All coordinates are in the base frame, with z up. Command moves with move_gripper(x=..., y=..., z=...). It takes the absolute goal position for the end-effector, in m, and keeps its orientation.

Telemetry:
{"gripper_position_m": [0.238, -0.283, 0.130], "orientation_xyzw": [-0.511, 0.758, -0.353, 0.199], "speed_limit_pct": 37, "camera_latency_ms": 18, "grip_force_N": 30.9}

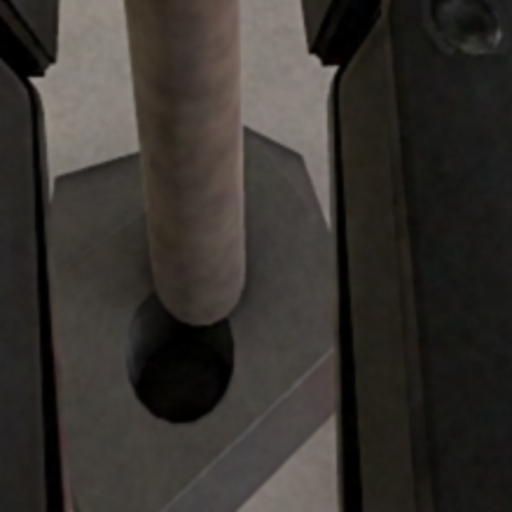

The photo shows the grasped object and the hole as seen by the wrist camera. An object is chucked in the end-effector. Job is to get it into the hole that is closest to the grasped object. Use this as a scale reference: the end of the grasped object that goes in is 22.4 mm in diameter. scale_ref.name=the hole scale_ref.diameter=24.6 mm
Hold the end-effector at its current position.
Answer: move_gripper(x=0.238, y=-0.283, z=0.130)

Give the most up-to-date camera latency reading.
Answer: 18 ms
